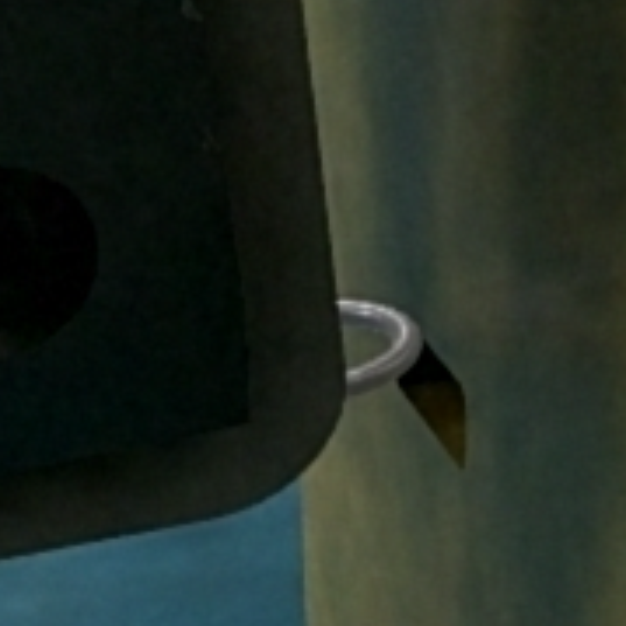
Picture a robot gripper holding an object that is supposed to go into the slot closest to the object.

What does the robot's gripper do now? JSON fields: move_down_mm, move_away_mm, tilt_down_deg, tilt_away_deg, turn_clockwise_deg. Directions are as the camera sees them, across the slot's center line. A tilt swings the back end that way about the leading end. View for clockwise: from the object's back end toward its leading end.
{"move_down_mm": 2.3, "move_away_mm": 5.8, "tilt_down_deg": -5, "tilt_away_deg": -1, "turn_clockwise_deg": -4}
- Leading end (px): [418, 329]
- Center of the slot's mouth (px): [428, 386]
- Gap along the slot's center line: 1 mm
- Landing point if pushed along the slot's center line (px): [460, 324]
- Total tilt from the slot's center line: 5°
